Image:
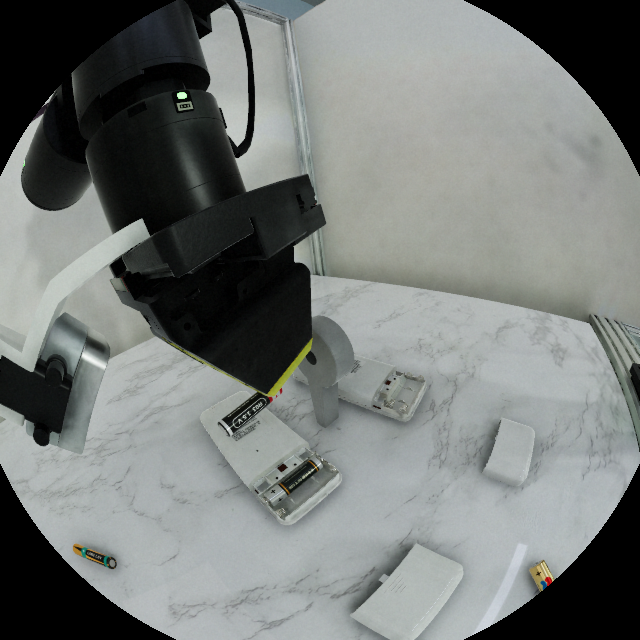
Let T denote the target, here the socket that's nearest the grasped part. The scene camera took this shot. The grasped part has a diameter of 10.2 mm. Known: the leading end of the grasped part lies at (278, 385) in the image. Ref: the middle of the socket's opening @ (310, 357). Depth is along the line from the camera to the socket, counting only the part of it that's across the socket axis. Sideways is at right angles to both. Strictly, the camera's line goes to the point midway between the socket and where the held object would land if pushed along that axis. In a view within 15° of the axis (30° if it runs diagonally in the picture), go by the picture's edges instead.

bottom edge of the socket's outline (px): (315, 364)
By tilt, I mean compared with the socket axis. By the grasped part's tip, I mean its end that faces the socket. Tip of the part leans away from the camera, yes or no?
Yes
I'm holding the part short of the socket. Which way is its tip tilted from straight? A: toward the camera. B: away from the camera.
B
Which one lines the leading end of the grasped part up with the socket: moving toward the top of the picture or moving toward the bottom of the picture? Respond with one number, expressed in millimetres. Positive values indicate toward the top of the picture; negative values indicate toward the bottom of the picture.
4
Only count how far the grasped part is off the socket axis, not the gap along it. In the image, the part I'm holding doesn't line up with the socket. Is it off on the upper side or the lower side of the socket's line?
lower
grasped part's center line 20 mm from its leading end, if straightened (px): (251, 402)
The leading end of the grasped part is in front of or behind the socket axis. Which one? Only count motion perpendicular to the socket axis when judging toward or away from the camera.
behind
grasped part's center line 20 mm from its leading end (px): (254, 404)
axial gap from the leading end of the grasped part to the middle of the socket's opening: 28 mm
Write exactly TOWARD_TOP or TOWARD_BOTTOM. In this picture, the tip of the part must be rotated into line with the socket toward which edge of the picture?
TOWARD_BOTTOM
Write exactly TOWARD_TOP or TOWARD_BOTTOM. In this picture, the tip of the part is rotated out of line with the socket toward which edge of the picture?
TOWARD_TOP
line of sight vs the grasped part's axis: 62°
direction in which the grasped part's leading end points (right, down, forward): [0.58, -0.40, 0.71]
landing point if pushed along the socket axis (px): (311, 364)
